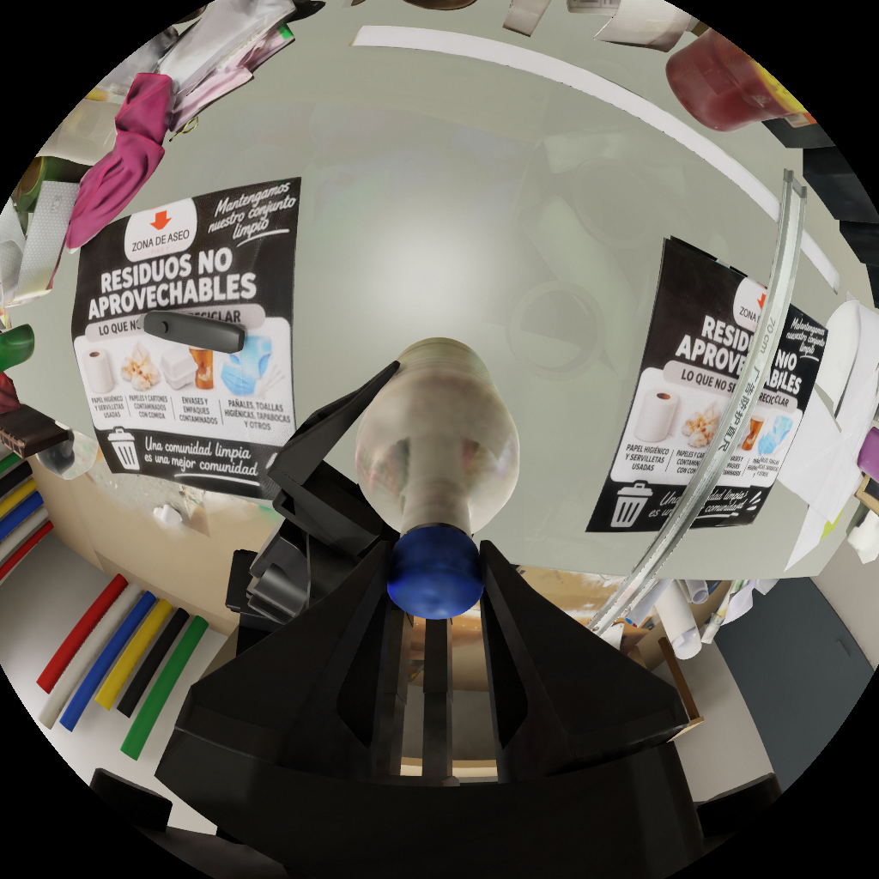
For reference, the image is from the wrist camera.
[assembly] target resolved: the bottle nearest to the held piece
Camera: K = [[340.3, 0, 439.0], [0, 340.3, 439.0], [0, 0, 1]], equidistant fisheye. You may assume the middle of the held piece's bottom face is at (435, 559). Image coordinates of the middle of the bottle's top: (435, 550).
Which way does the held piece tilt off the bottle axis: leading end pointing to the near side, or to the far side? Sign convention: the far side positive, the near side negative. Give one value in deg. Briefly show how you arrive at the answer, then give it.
Leading end at (435, 559)
10 mm back along its center line: (435, 582)
If it were straight, that would be at (434, 582)
The difference has a component of 0.4 px to the near side
At about 2.08 px/mm, that's 0.4 / 2.08 = 0.2 mm
Its rear end leans asin(0.2 / 10) = 1° that way, so its leading end points to the far side
=> 1
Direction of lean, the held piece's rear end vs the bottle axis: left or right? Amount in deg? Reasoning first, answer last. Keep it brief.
Leading end at (435, 559)
10 mm back along its center line: (435, 582)
If it were straight, that would be at (434, 582)
The difference has a component of 0.4 px right
At about 3.34 px/mm, that's 0.4 / 3.34 = 0.1 mm
Its rear end leans asin(0.1 / 10) = 1° that way, so its leading end points left
=> Right, 1°
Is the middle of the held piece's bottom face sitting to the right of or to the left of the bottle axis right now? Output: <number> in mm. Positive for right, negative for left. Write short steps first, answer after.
Leading end at (435, 559), bottle at (435, 550)
Gap along the axis ≈ 2.5 mm
Pushed straight on, it lands at (435, 554)
Its miss has a component of 0.1 px left
Scale that way ≈ 3.07 px/mm
Offset = 0.1 / 3.07 = 0.0 mm
=> 0.0
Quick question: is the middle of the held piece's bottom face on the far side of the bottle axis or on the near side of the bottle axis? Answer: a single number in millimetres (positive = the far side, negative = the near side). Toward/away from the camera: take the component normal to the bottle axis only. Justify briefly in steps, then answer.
Leading end at (435, 559), bottle at (435, 550)
Gap along the axis ≈ 2.5 mm
Pushed straight on, it lands at (435, 554)
Its miss has a component of 3.6 px to the far side
Scale that way ≈ 2.13 px/mm
Offset = 3.6 / 2.13 = 1.7 mm
=> 1.7
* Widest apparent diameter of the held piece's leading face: 87 px
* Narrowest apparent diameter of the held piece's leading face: 61 px
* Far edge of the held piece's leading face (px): (434, 587)
